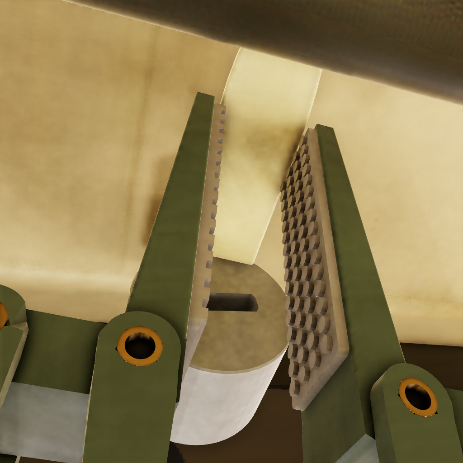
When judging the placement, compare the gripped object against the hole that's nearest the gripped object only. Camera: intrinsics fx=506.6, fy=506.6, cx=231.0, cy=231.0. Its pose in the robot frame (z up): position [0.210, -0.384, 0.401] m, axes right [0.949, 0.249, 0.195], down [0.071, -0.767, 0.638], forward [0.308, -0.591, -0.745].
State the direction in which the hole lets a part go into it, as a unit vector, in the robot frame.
[0.00, -1.00, 0.00]

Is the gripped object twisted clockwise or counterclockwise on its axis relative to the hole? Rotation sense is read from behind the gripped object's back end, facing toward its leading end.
clockwise

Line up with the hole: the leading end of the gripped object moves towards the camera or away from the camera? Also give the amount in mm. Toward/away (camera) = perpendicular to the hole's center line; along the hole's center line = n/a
towards, 17.5 mm

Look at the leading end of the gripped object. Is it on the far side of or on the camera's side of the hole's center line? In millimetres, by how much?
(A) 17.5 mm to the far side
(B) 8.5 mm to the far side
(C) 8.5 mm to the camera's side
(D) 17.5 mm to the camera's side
A

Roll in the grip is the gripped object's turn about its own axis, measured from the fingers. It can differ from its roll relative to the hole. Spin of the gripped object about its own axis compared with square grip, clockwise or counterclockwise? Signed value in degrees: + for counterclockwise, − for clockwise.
-1

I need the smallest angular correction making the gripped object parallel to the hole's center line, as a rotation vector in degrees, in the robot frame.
[2, 0, 1]

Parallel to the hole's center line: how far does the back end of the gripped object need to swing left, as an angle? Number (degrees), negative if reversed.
0

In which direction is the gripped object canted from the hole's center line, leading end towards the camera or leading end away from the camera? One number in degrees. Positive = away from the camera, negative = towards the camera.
-3

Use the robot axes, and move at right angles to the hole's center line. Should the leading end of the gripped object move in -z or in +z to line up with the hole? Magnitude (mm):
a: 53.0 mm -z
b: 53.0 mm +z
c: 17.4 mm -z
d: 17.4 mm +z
d
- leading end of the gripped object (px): (218, 255)
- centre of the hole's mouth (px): (214, 301)
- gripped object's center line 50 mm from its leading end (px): (265, 107)
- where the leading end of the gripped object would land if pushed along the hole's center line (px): (216, 260)
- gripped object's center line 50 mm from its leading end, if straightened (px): (264, 110)
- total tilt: 3 degrees
